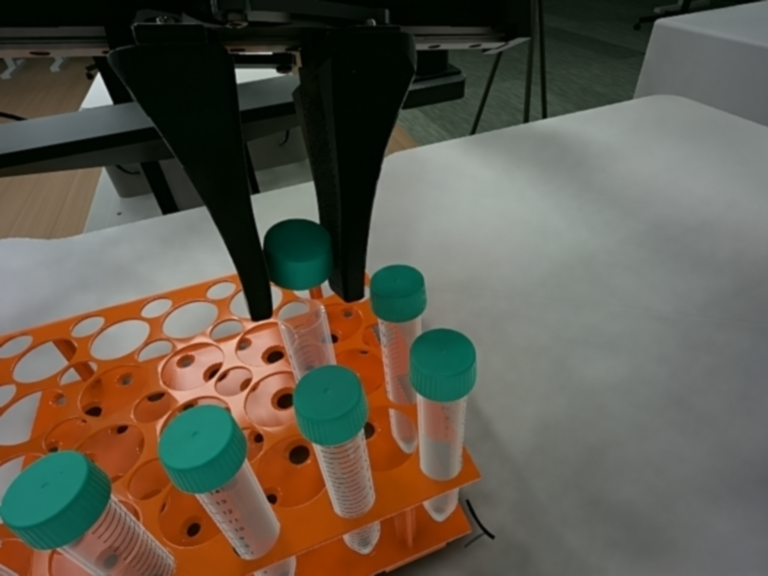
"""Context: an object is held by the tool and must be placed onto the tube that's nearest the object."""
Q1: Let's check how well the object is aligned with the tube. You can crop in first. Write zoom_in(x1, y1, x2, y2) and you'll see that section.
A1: zoom_in(250, 200, 390, 340)
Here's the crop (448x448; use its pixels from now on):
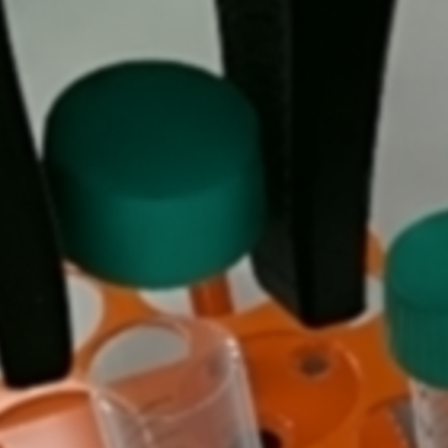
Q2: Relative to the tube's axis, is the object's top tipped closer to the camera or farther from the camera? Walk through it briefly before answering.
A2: Lower end at [154, 210]
10 mm back along its center line: [153, 135]
If it were straight, that would be at [134, 126]
The difference has a component of 10.5 px closer to the camera
At about 5.9 px/mm, that's 10.5 / 5.9 = 1.8 mm
Its top leans asin(1.8 / 10) = 10° that way, so its lower end points farther from the camera
=> closer
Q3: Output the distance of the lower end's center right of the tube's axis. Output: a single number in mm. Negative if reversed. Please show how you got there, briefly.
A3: Lower end at [154, 210], tube at [164, 367]
Gap along the axis ≈ 20.2 mm
Pushed straight on, it lands at [190, 359]
Its miss has a component of 27.2 px right
Scale that way ≈ 9.53 px/mm
Offset = 27.2 / 9.53 = 2.9 mm
=> 2.9
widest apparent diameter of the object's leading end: 222 px
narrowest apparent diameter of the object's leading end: 156 px
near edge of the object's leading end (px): [172, 291]
